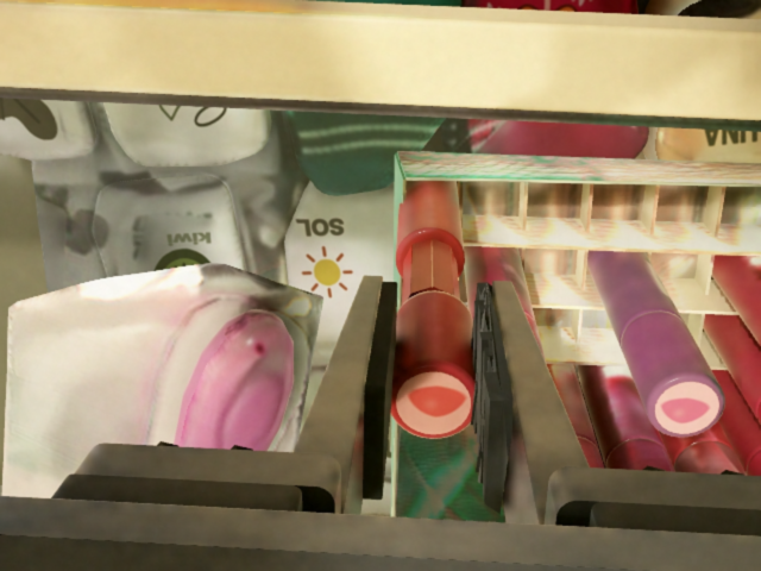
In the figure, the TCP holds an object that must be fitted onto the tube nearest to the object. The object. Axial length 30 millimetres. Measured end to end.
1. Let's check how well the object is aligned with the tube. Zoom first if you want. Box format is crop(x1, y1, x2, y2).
crop(350, 230, 540, 420)
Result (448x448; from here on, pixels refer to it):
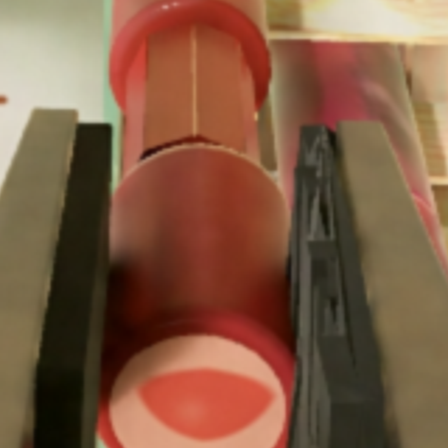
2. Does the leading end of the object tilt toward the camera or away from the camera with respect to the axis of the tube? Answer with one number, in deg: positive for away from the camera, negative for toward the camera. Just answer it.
1
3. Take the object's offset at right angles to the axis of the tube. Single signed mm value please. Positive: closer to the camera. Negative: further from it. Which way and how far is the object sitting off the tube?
-2
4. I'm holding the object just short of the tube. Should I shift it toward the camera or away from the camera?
I should shift it toward the camera.
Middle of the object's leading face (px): (198, 224)
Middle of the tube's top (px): (192, 197)
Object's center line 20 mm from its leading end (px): (197, 340)
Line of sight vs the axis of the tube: 28°
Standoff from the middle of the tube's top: 1 mm
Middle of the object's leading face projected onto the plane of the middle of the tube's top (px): (198, 218)
